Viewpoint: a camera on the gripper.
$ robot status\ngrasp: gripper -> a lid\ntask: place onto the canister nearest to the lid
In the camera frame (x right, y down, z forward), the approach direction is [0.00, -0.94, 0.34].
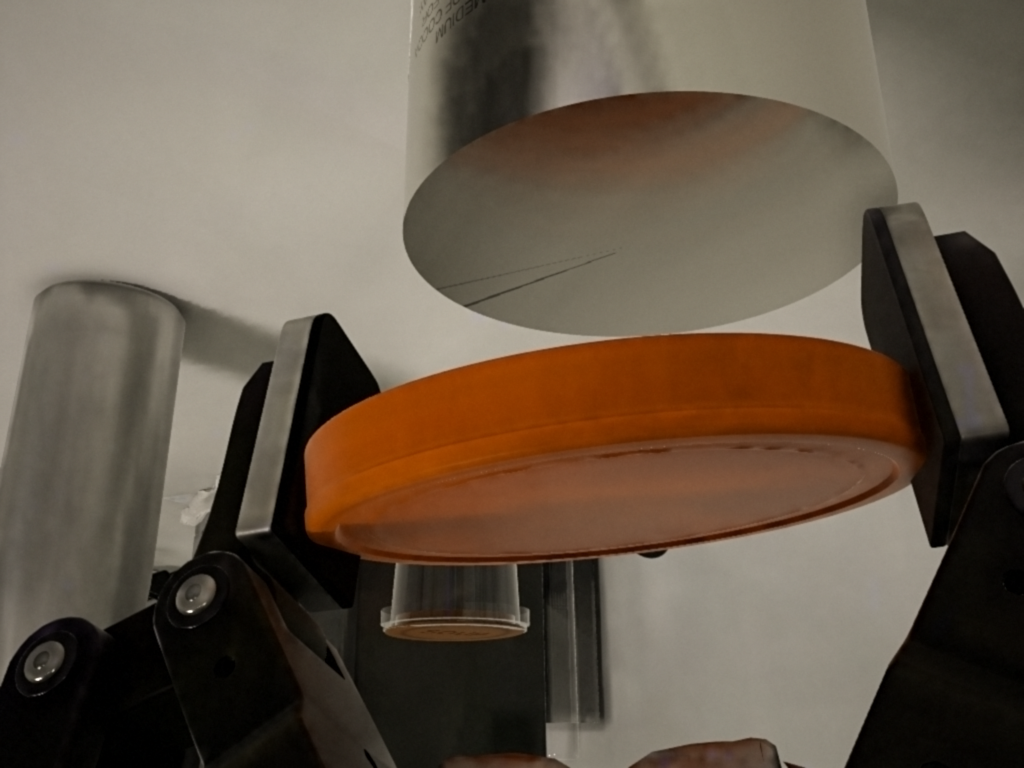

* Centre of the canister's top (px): (642, 243)
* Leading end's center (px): (602, 442)
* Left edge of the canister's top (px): (408, 259)
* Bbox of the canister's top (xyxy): [401, 91, 898, 336]
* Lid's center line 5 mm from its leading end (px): (607, 479)
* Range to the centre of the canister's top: 14.5 cm
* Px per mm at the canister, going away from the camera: 3.2
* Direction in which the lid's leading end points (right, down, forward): [-0.09, -0.94, 0.32]
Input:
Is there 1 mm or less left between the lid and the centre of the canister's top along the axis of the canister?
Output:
No
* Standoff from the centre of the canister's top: 33.9 mm
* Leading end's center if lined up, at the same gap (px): (655, 459)
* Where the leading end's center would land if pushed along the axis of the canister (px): (593, 215)
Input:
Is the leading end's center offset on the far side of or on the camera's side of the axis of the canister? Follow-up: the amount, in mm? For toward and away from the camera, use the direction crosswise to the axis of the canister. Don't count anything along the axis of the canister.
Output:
Camera's side, 9.2 mm
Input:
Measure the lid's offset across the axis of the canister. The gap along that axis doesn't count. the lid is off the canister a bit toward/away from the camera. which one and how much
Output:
toward, 9.2 mm
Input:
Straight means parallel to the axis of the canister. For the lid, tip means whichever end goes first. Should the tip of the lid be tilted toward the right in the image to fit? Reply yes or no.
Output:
yes
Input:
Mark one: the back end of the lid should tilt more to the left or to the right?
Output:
left
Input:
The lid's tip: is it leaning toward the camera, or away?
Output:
toward
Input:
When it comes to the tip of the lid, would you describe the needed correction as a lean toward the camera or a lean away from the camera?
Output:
Away
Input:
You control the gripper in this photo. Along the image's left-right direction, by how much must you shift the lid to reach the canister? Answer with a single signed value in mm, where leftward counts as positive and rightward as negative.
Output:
-7.0 mm
